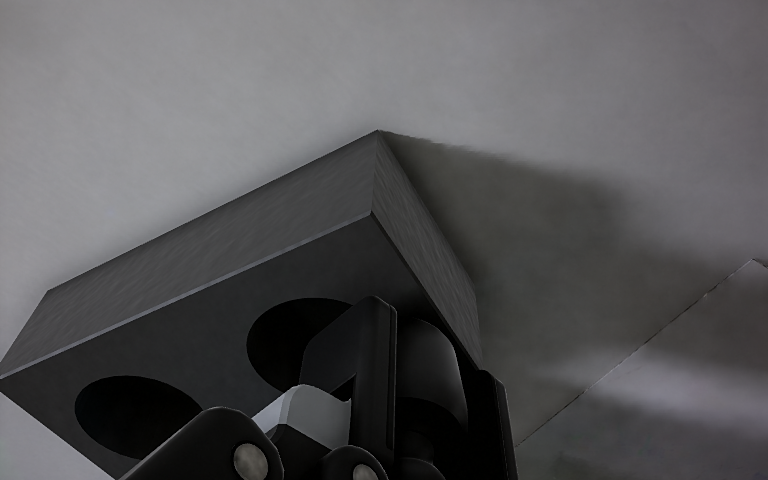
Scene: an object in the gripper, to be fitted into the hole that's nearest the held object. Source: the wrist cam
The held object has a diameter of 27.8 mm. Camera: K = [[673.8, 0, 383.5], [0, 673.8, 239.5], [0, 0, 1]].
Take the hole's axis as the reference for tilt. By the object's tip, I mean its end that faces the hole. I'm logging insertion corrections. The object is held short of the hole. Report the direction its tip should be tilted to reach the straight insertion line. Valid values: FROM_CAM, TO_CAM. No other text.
TO_CAM

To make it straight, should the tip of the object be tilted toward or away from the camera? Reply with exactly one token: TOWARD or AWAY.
TOWARD

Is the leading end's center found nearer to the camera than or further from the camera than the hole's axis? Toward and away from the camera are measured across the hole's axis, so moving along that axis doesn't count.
nearer
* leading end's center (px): (392, 363)
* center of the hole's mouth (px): (320, 353)
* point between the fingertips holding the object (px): (405, 361)
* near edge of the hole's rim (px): (322, 297)
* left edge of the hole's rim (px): (246, 347)
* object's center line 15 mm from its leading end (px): (396, 415)
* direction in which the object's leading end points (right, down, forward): [-0.05, -0.53, 0.85]
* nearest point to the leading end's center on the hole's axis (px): (319, 362)
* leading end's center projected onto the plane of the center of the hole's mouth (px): (392, 353)
